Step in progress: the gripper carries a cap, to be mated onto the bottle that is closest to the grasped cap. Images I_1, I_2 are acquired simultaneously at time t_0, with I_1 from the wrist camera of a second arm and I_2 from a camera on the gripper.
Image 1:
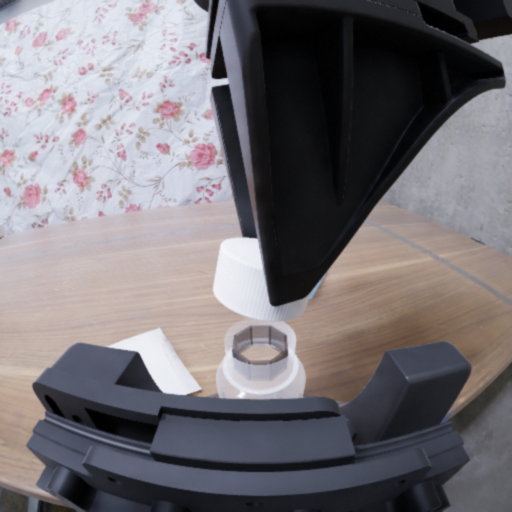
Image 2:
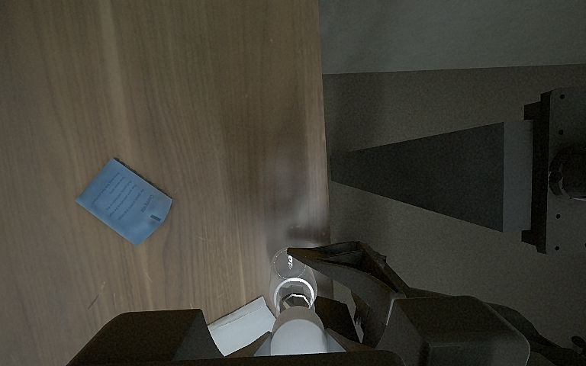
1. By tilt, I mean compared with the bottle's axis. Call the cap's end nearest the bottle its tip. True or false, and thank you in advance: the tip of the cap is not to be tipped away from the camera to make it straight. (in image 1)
False
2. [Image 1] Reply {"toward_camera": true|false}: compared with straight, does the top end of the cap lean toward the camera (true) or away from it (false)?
{"toward_camera": false}
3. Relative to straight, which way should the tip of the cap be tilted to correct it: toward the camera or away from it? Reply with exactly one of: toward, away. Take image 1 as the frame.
away
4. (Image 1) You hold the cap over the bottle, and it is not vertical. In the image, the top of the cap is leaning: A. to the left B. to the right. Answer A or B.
B
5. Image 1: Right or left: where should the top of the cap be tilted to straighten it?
left
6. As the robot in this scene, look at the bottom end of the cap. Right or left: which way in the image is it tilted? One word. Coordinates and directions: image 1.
left
